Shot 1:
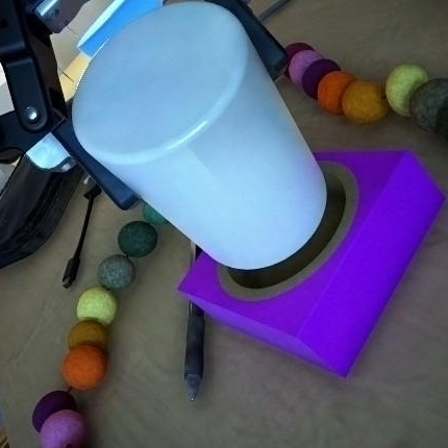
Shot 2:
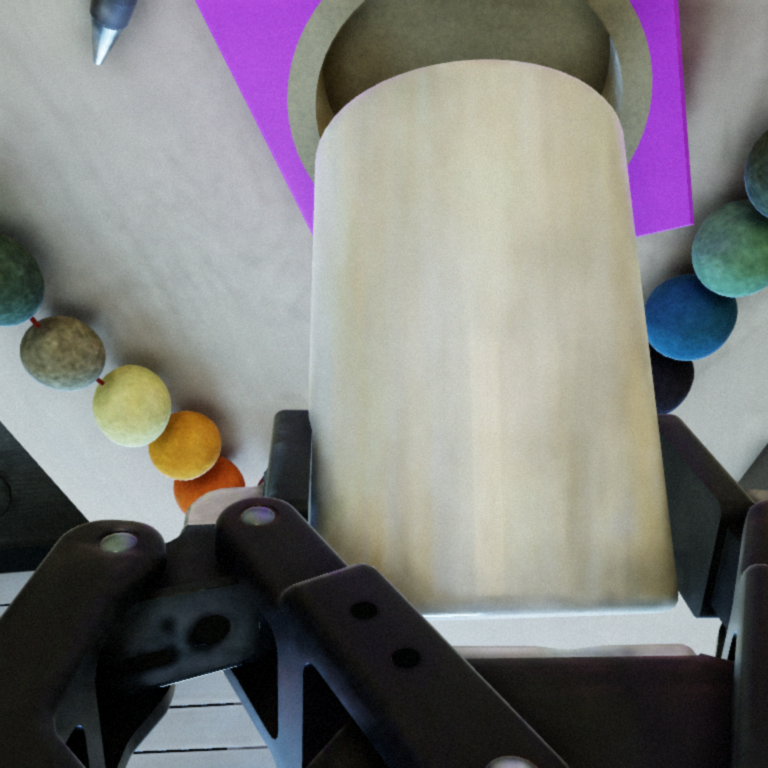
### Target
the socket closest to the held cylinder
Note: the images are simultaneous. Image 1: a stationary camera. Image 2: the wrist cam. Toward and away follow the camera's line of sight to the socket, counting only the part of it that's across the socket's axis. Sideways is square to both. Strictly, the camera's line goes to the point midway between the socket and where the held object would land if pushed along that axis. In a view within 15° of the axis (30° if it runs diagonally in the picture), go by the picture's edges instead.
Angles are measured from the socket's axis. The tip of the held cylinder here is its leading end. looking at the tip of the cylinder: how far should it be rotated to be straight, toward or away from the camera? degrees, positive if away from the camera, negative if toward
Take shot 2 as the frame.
+23°

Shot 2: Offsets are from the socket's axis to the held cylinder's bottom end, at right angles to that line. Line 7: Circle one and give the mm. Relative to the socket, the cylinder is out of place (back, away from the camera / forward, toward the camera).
Forward, toward the camera, 0.9 mm
